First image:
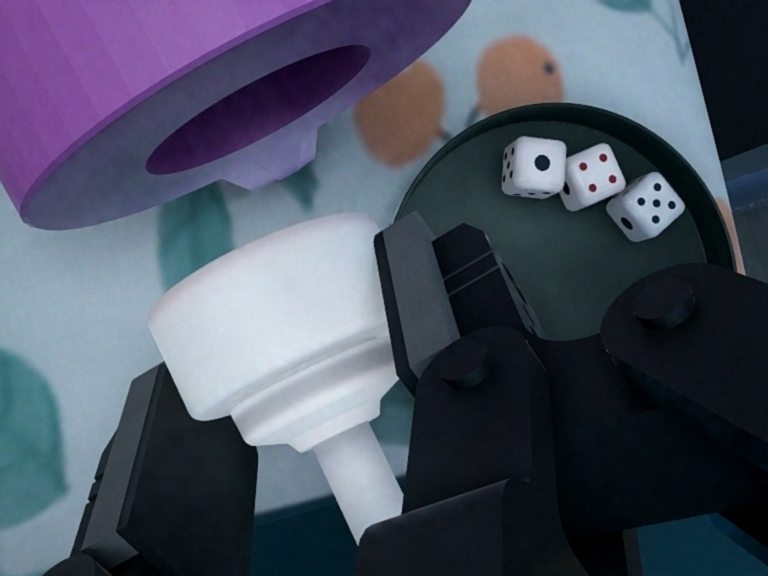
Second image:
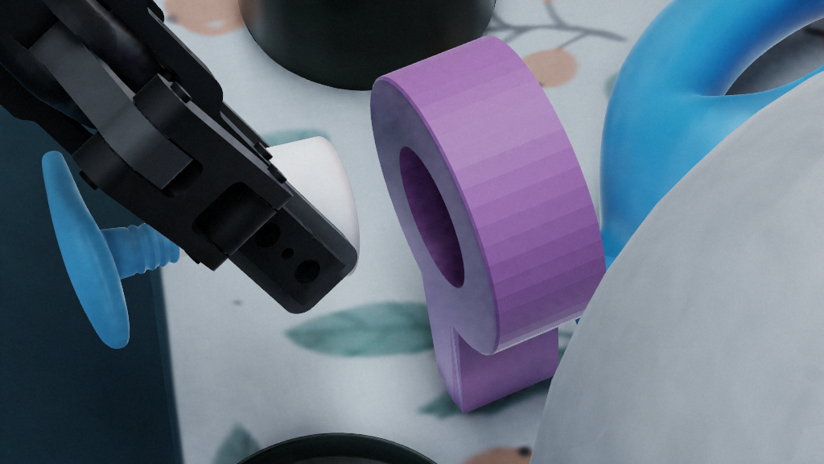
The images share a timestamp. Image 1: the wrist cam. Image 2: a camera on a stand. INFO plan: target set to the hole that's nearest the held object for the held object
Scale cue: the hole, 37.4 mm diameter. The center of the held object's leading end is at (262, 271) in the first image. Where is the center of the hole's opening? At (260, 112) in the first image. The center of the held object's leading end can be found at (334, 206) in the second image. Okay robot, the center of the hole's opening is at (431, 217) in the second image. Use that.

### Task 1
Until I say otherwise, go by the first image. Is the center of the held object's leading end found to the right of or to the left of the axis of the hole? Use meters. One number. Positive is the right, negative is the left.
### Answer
-0.0108
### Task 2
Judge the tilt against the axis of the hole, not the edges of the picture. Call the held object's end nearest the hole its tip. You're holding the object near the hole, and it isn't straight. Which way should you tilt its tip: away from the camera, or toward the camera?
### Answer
toward
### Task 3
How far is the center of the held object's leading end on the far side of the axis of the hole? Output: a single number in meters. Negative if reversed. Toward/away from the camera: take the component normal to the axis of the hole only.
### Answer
-0.0048
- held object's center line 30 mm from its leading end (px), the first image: (354, 462)
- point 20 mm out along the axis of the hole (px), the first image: (325, 231)
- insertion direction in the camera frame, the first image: [-0.48, -0.88, -0.02]
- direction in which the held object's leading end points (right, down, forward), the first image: [-0.44, -0.88, 0.16]
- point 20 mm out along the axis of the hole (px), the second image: (357, 247)
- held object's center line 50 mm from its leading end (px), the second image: (140, 249)
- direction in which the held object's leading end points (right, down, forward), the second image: [0.92, -0.21, 0.33]
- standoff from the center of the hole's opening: 0.0211 m
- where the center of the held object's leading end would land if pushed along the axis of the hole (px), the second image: (411, 175)
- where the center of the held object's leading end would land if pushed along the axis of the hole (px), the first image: (191, 141)
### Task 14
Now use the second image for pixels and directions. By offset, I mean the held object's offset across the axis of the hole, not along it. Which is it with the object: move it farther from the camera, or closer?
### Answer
Move it closer to the camera, 2.8 mm.
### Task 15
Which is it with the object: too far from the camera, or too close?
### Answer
Too far from the camera, 2.8 mm.
